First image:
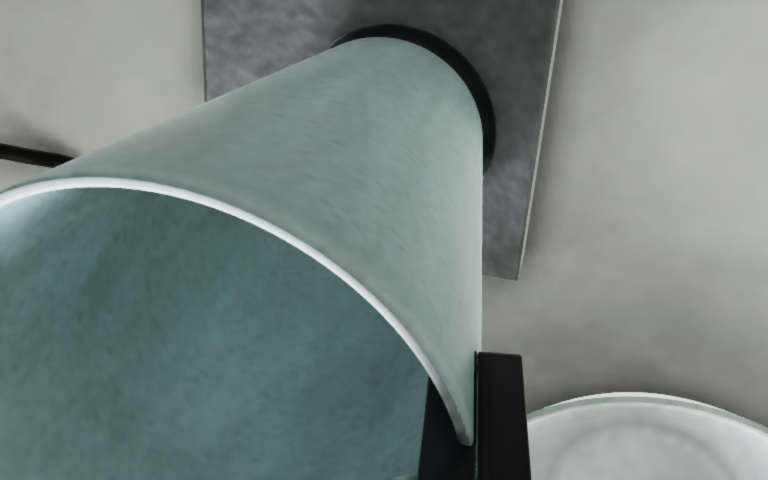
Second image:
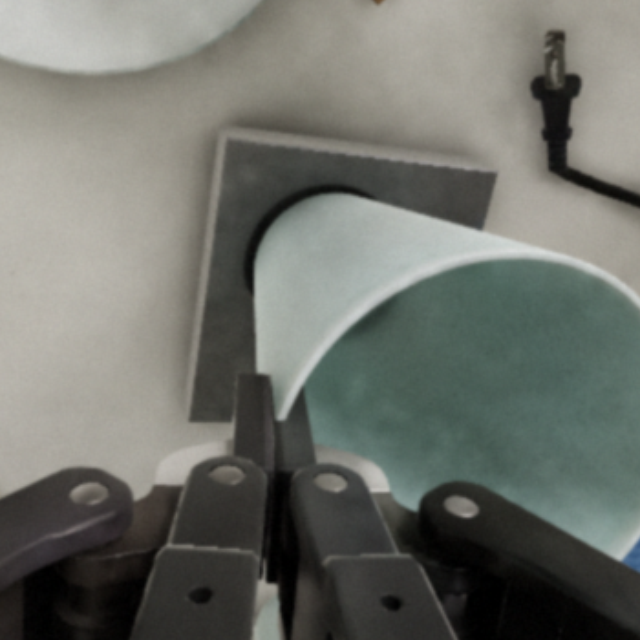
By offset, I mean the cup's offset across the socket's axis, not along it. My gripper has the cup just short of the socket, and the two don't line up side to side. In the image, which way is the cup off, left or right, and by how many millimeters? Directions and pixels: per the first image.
Left, 1 mm

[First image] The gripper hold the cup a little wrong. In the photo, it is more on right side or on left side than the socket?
Left side

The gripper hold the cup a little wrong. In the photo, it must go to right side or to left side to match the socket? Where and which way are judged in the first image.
Right side

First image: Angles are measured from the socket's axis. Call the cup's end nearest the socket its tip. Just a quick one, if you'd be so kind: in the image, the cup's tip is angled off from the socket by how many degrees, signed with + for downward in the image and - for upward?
-5°
